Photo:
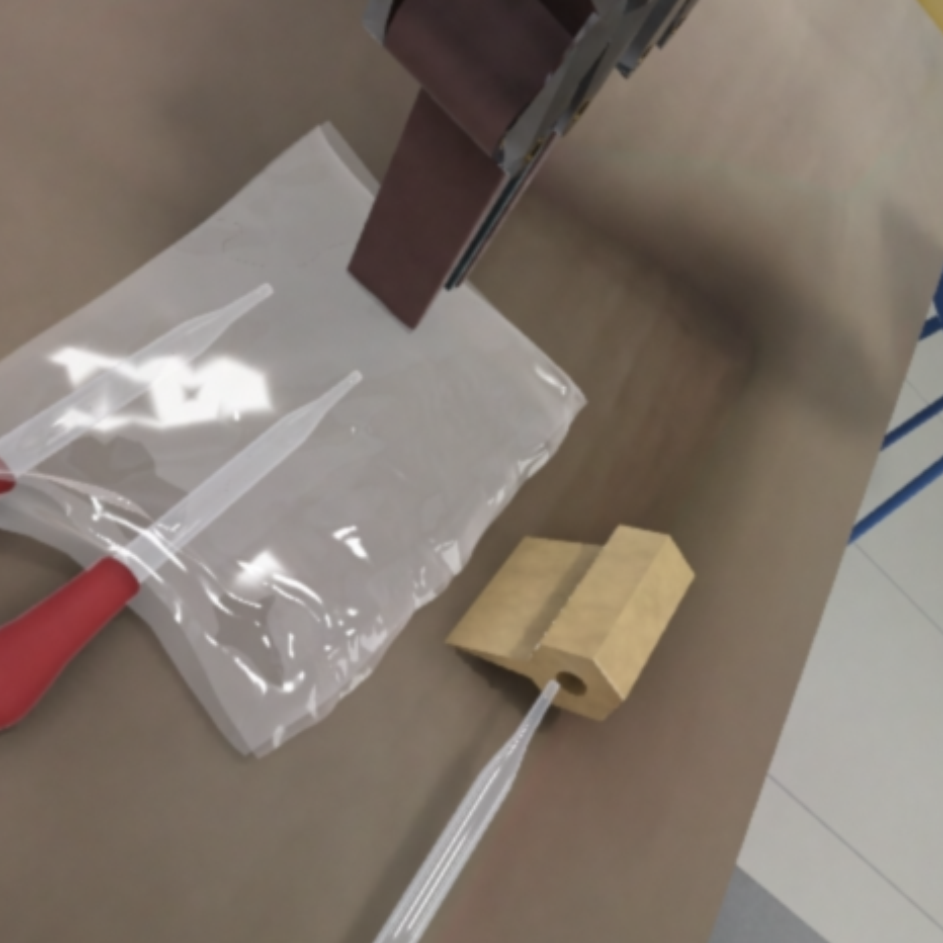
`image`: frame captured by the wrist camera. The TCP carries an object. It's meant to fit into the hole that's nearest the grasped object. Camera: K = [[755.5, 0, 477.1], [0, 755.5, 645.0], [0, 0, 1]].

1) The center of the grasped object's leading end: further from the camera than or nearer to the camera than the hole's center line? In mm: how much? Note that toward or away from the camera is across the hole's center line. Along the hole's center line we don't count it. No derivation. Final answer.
further, 2 mm
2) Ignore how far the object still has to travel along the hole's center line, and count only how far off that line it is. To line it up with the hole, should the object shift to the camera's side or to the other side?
the camera's side
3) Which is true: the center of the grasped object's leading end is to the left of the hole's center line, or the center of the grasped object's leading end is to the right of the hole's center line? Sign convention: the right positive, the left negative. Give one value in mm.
-3
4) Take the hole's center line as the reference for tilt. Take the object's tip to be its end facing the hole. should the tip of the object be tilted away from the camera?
yes
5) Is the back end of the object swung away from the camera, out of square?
Yes
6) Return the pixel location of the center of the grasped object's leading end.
(554, 684)
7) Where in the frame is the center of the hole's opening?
(571, 683)
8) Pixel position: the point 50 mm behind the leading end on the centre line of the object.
(432, 881)
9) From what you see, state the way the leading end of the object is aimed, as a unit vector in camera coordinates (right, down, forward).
[0.52, -0.75, 0.40]
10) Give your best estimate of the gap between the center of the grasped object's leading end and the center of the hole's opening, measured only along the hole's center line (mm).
1 mm
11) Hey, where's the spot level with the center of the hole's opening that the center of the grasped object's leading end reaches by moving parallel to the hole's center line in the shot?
(556, 680)
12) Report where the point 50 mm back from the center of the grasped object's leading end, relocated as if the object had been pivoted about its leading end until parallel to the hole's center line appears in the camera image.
(433, 874)
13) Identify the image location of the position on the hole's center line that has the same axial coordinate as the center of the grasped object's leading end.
(569, 687)
